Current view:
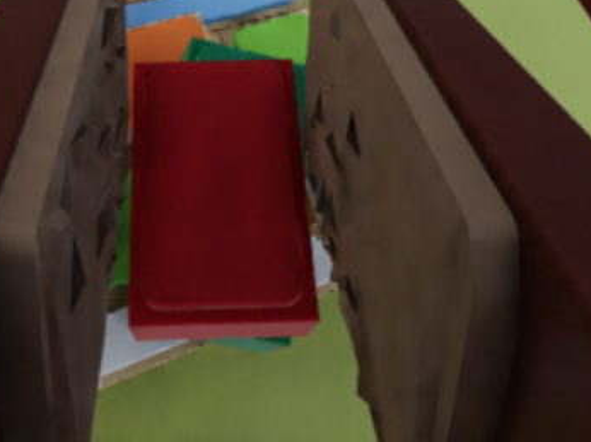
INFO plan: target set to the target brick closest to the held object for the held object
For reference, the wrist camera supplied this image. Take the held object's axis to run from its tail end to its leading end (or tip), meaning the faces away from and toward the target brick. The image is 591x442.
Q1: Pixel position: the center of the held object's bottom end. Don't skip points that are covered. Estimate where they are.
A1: (216, 208)

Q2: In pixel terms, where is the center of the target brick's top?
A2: (241, 171)

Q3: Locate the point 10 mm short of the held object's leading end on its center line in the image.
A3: (218, 178)

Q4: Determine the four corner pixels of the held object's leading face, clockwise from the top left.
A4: (140, 99), (283, 95), (306, 336), (136, 341)

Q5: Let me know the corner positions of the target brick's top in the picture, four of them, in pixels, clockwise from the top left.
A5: (202, 38), (310, 65), (288, 330), (156, 302)

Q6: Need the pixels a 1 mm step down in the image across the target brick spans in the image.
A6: 9.0

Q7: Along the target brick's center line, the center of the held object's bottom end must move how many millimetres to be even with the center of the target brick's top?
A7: 4.5 mm

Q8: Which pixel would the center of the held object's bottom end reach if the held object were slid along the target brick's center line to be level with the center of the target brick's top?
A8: (206, 218)

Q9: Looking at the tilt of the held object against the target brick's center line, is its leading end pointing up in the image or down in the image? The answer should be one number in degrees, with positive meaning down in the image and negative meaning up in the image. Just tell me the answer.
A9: +1

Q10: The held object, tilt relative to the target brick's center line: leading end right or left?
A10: right

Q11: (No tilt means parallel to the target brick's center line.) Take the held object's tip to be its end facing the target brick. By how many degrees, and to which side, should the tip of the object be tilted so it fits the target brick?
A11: 13° to the left

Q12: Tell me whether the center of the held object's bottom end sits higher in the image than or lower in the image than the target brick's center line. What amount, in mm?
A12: lower, 5.2 mm

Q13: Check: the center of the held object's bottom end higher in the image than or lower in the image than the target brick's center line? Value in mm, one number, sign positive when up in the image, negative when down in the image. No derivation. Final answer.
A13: -5.2

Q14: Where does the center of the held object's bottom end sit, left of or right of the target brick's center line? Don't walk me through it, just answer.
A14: left

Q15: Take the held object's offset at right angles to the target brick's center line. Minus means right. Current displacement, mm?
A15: 4.0 mm

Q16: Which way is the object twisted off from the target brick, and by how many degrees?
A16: Counterclockwise, 11°
